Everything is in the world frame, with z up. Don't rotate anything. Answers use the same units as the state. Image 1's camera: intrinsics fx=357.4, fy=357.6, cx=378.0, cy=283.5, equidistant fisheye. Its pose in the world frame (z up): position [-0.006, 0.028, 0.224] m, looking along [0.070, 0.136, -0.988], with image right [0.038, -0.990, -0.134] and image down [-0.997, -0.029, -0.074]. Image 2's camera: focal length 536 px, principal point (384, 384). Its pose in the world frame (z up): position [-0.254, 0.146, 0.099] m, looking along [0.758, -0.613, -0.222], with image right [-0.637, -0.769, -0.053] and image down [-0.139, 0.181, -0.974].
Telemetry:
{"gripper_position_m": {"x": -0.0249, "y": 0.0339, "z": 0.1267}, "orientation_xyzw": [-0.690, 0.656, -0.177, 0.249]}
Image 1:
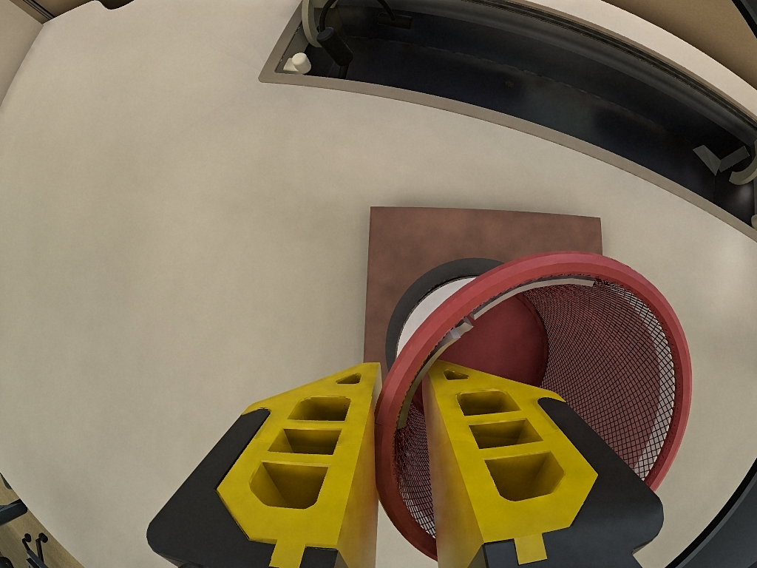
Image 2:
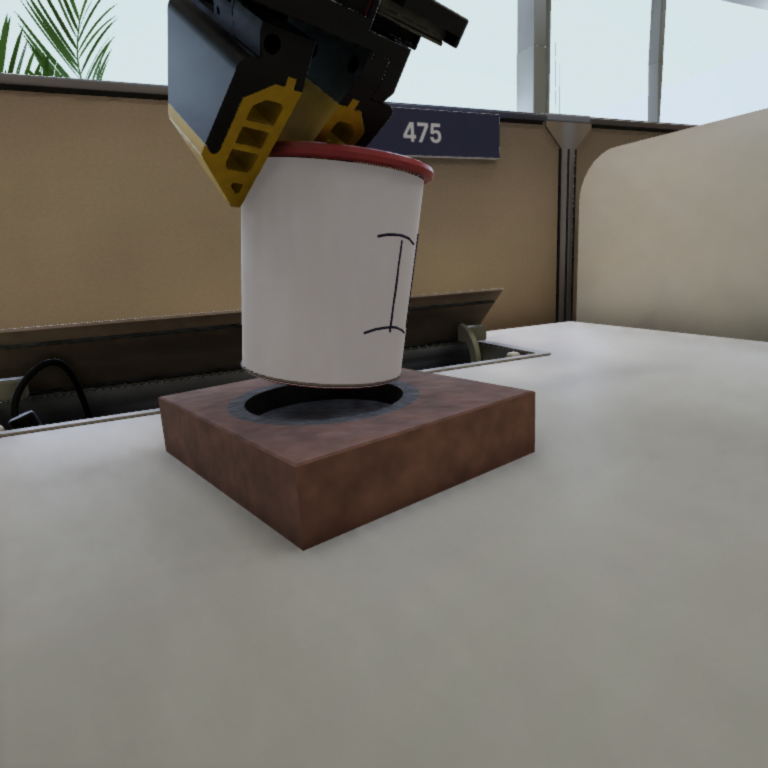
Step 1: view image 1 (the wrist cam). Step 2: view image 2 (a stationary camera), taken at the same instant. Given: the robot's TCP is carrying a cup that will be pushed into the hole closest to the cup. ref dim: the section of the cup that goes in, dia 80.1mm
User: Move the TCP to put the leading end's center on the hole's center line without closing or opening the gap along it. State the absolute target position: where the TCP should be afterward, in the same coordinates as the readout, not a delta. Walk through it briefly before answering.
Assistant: Now at {"x": -0.0249, "y": 0.0339, "z": 0.1267}
Move by {"x": 0.0029, "y": -0.0018, "z": 0.0000}
x: -0.0249 + 0.0029 = -0.0220
y: 0.0339 - 0.0018 = 0.0321
z: 0.1267 + 0.0000 = 0.1267
So: {"x": -0.0220, "y": 0.0321, "z": 0.1267}

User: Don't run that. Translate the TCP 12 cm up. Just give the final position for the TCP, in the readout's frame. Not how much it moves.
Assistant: {"x": -0.0249, "y": 0.0339, "z": 0.2467}
